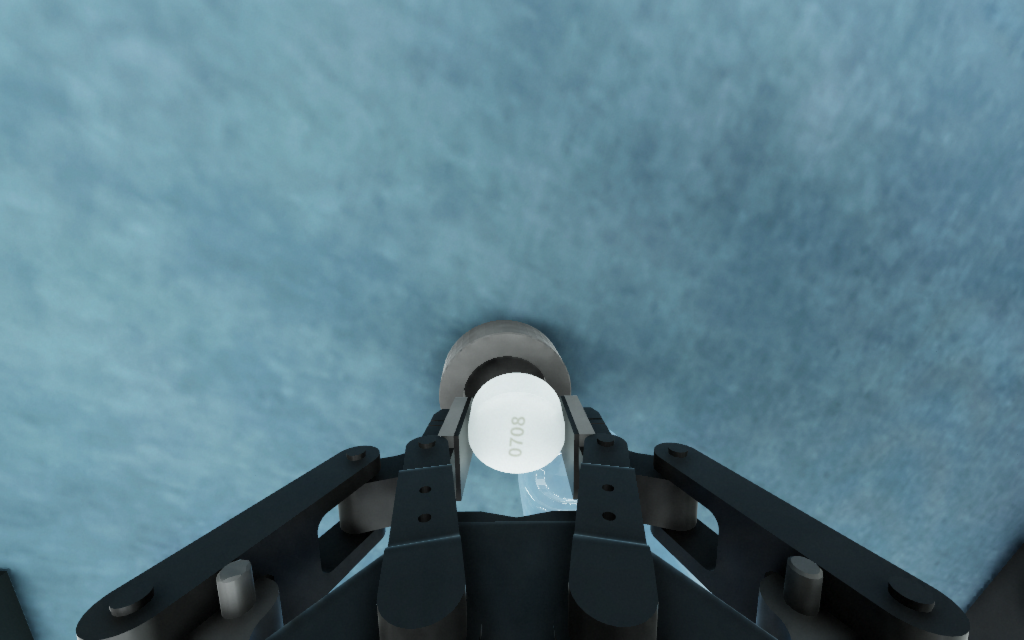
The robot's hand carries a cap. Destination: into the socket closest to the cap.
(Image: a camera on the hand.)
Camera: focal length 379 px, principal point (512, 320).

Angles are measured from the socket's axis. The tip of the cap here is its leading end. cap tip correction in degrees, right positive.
-6

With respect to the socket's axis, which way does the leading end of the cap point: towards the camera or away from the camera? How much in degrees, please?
towards, 5°

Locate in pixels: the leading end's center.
(516, 410)

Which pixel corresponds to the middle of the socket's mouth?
(506, 396)

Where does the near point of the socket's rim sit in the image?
(499, 357)

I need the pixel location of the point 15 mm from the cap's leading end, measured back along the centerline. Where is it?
(516, 434)

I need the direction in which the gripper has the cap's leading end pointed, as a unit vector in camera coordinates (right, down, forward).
[0.00, -0.37, 0.93]

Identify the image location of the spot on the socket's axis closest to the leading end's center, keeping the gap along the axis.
(508, 411)

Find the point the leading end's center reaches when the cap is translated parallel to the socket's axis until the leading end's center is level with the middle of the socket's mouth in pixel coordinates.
(513, 395)

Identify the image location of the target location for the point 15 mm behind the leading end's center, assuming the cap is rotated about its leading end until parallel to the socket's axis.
(520, 430)

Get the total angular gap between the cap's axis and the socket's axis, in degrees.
8°
